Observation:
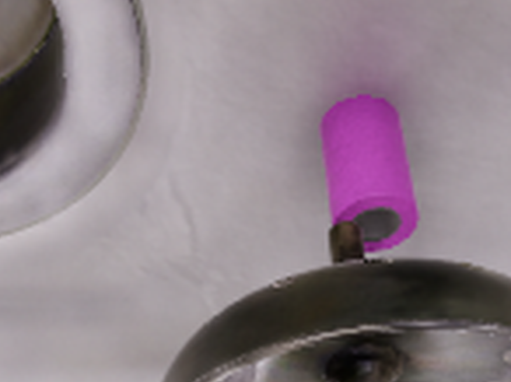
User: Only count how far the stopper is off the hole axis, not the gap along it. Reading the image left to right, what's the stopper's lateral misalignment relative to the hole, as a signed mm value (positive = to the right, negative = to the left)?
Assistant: -6 mm
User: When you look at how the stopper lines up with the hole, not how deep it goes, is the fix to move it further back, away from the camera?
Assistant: Yes
